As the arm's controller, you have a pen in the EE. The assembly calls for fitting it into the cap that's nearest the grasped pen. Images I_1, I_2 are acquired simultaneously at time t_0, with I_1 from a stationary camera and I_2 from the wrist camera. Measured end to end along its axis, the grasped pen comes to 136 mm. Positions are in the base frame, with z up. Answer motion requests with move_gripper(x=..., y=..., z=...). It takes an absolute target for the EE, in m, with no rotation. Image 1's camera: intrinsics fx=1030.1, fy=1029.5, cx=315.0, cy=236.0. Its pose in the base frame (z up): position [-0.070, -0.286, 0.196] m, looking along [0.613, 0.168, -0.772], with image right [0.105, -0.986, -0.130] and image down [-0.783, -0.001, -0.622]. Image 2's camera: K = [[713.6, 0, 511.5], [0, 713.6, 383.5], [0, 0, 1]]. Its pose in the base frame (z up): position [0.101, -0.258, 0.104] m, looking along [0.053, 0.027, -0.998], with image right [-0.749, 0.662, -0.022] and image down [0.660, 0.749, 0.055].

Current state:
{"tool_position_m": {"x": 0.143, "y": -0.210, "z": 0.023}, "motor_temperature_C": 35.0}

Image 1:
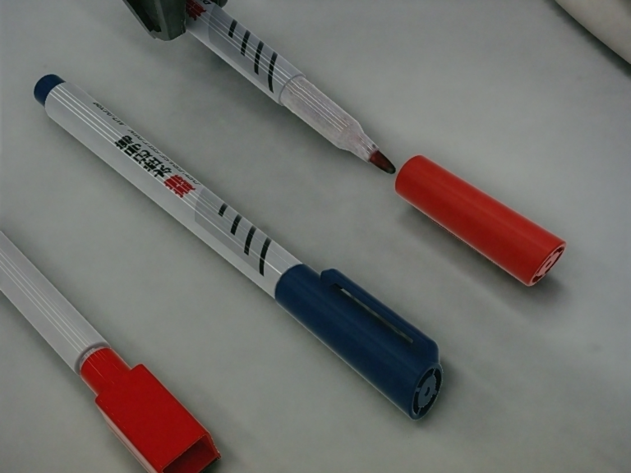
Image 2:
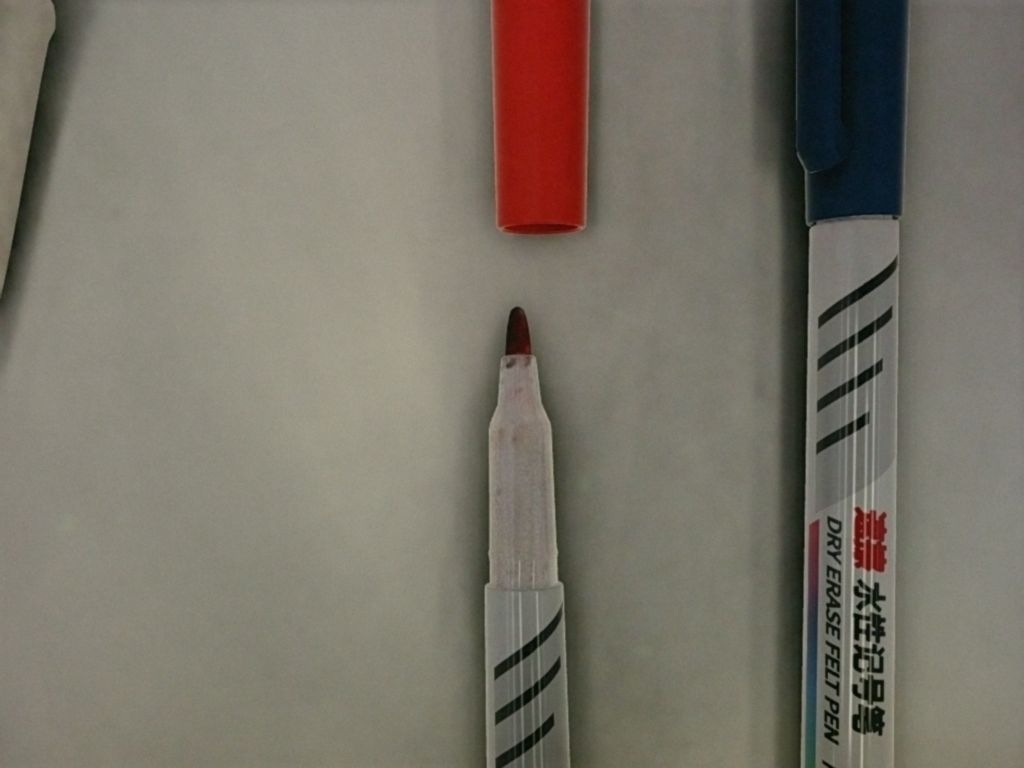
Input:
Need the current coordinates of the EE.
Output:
{"x": 0.143, "y": -0.210, "z": 0.023}
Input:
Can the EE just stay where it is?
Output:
move_gripper(x=0.143, y=-0.210, z=0.023)
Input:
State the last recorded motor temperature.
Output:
35.0 C
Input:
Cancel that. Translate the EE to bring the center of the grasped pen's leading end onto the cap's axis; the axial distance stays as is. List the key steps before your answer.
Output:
Now at {"x": 0.143, "y": -0.210, "z": 0.023}
Move by {"x": -0.002, "y": 0.002, "z": 0.008}
x: 0.143 - 0.002 = 0.141
y: -0.210 + 0.002 = -0.208
z: 0.023 + 0.008 = 0.031
Answer: move_gripper(x=0.141, y=-0.208, z=0.031)
